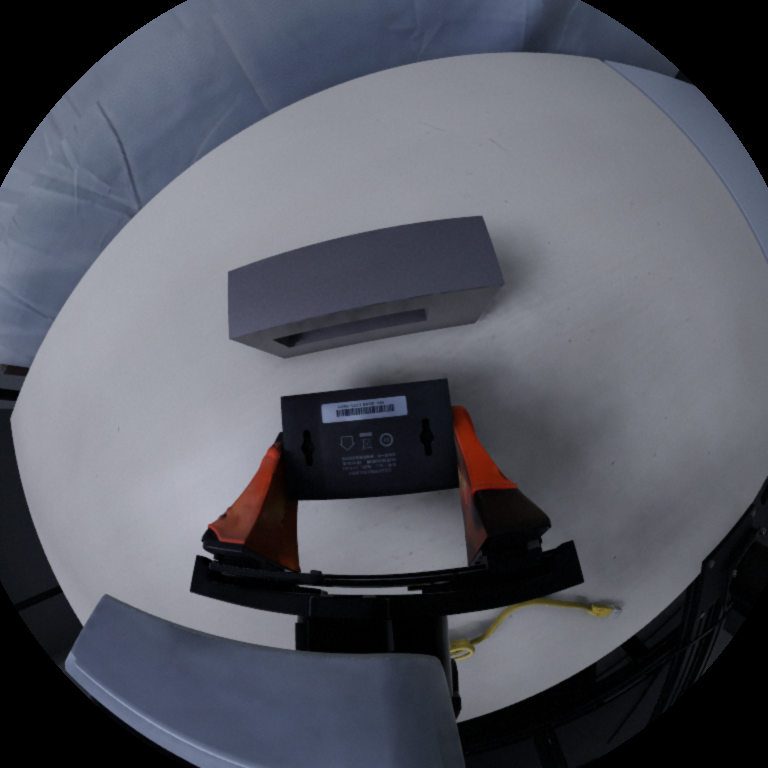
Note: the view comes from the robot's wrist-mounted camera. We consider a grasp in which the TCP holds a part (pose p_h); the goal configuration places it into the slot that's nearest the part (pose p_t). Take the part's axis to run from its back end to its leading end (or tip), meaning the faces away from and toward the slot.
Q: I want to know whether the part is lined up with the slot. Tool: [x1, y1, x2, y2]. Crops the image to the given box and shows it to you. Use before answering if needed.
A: [170, 260, 470, 560]
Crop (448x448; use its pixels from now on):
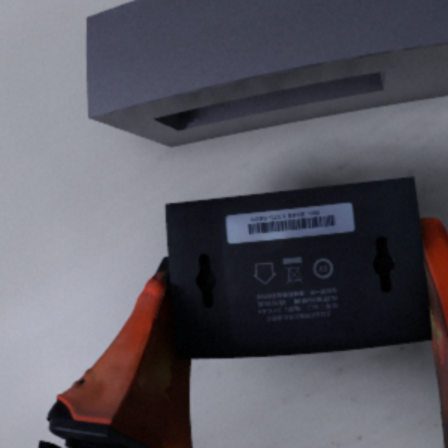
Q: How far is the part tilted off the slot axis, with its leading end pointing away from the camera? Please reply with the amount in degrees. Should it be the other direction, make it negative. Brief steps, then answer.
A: If it were straight, the part would be seen about 86° from end-on
It's seen about 81° from end-on
Its back end leans 86 - 81 = 5° nearer to the camera, so its leading end points further from the camera
So: +5
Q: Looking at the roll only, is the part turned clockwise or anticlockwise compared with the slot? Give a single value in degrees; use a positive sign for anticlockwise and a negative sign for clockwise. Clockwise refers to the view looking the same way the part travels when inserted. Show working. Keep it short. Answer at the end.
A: Across its leading end, its midline runs from (177, 207) to (409, 182)
Matched to the slot, that would run from (179, 208) to (409, 181)
So it's rolled about 3° clockwise
So: -3
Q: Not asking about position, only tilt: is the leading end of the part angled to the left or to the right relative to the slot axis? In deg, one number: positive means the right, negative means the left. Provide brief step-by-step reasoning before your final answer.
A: Leading end at (290, 195)
50 mm back along its center line: (304, 341)
If it were straight, that would be at (314, 337)
The difference has a component of 10.1 px to the left
At about 2.93 px/mm, that's 10.1 / 2.93 = 3.4 mm
Its back end leans asin(3.4 / 50) = 4° that way, so its leading end points to the right
So: +4
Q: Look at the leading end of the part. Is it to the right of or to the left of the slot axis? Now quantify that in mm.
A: 1.6 mm right
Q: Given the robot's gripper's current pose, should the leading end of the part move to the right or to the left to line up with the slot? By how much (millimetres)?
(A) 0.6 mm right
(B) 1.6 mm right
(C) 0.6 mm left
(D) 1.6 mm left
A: D
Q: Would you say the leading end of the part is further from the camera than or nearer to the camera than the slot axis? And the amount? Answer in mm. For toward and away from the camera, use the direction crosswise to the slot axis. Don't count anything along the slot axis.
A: 2.7 mm nearer
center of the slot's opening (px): (270, 102)
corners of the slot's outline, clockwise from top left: (152, 119), (386, 70), (383, 90), (178, 130)
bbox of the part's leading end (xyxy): [164, 176, 414, 211]
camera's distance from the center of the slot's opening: 16.0 cm
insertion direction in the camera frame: [-0.16, -0.98, 0.08]
